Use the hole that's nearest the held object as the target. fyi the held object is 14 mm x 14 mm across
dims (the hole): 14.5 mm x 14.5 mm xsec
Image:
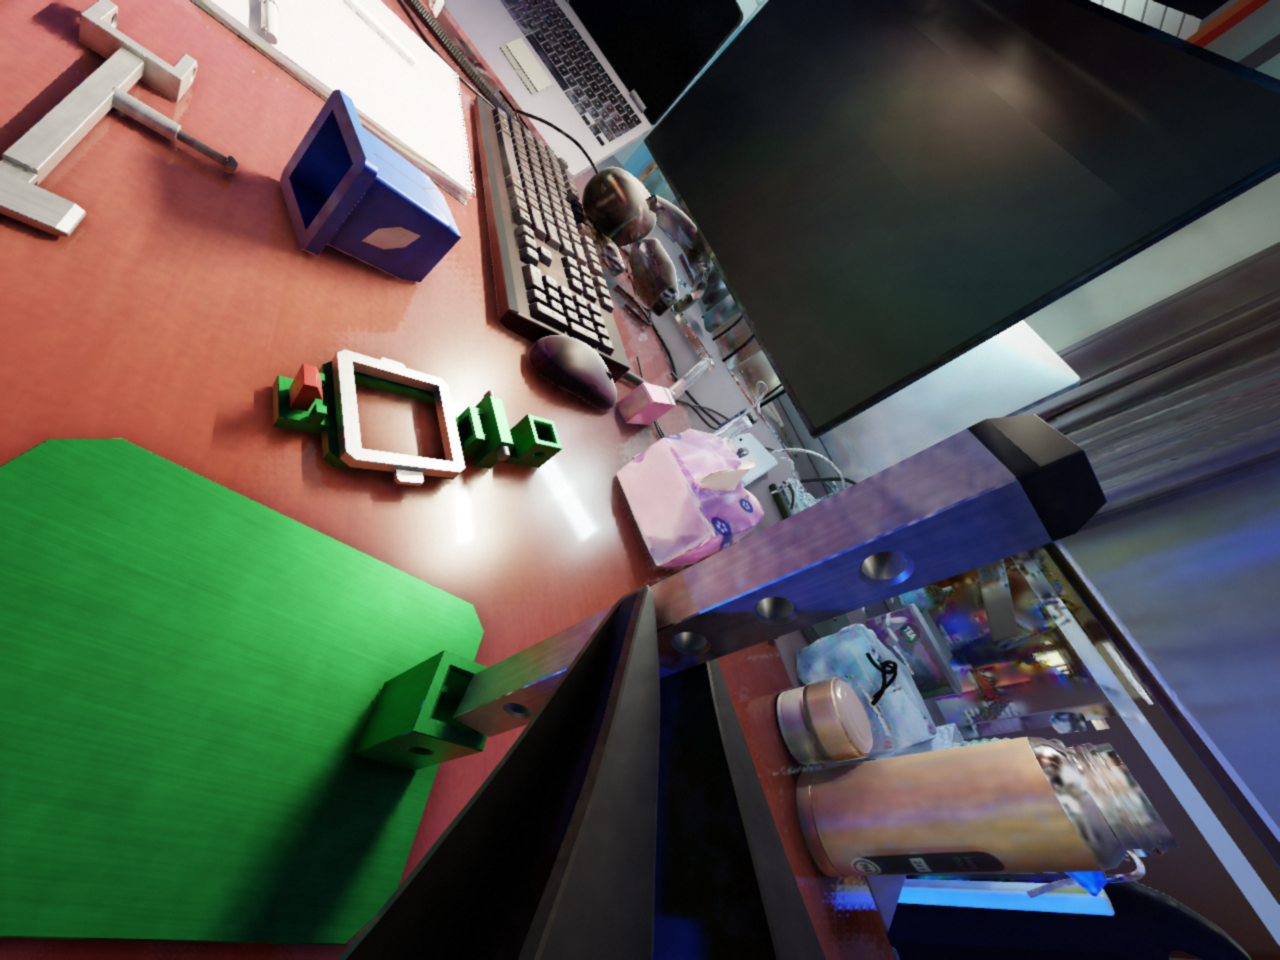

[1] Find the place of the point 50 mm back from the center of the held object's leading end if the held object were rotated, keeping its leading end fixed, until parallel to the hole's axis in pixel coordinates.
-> [579, 668]
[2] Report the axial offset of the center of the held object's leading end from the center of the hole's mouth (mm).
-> 1.3 mm
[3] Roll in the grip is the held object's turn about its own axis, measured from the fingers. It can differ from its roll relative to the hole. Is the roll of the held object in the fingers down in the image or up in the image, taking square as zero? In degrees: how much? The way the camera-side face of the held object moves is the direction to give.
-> up, 6 degrees
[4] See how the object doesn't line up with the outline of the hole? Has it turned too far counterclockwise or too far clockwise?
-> clockwise
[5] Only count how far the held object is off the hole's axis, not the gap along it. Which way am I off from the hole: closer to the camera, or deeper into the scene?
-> Deeper into the scene.
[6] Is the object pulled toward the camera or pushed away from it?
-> pushed
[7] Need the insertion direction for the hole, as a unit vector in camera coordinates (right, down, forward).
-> [-0.73, 0.47, 0.49]
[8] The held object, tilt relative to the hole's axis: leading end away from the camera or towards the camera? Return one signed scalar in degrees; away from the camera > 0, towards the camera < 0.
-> 0
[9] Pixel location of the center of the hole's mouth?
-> [463, 699]
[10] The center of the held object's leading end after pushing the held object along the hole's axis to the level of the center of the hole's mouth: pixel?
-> [475, 707]
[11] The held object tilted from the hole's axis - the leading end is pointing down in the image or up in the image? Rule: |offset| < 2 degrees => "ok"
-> ok
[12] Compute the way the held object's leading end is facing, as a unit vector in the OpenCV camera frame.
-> [-0.72, 0.49, 0.49]
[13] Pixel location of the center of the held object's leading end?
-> [477, 706]
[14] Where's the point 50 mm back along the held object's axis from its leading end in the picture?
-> [577, 664]
